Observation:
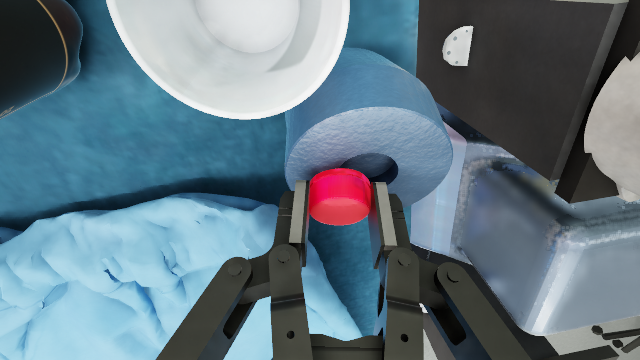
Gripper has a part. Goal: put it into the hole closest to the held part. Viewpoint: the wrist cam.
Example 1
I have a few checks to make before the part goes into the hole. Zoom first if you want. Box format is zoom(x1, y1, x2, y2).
zoom(240, 90, 440, 290)
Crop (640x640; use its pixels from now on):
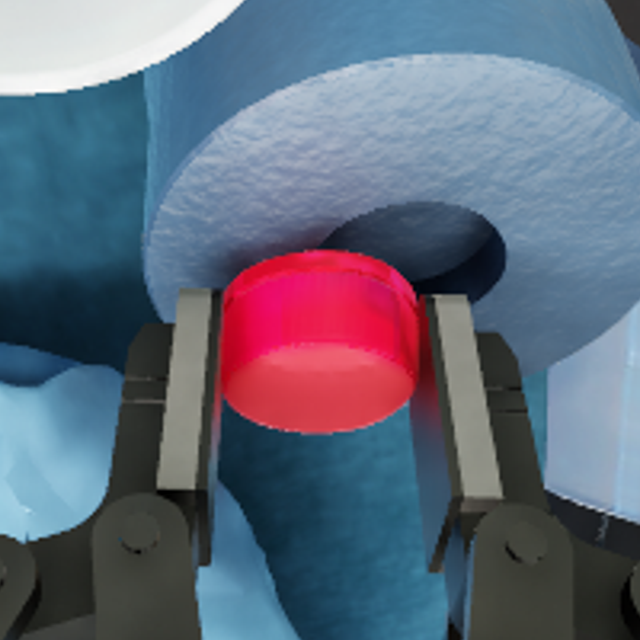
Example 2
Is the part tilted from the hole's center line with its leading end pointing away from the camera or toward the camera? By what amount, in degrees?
Toward, 4 degrees
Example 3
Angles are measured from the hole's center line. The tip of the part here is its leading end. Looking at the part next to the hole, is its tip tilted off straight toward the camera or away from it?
Its tip is tilted off toward the camera.
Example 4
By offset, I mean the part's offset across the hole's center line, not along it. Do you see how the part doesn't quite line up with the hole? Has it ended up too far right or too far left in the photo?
It's ended up too far left.
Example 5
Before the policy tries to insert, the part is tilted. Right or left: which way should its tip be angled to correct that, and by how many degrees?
Left, 4 degrees
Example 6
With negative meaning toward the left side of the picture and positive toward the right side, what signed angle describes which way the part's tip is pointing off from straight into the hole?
+4°
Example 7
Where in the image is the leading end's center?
(318, 306)
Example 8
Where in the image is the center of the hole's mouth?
(407, 268)
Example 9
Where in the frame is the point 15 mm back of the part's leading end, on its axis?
(319, 387)
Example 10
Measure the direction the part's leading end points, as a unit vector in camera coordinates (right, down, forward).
[0.03, -0.83, 0.56]
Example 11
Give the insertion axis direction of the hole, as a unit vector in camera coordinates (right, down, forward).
[-0.03, -0.78, 0.63]
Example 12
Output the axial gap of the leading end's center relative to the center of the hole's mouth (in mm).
6.9 mm
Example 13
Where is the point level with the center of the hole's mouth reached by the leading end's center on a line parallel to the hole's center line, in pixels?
(316, 273)
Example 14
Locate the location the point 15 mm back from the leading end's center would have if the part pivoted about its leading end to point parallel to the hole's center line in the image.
(325, 383)
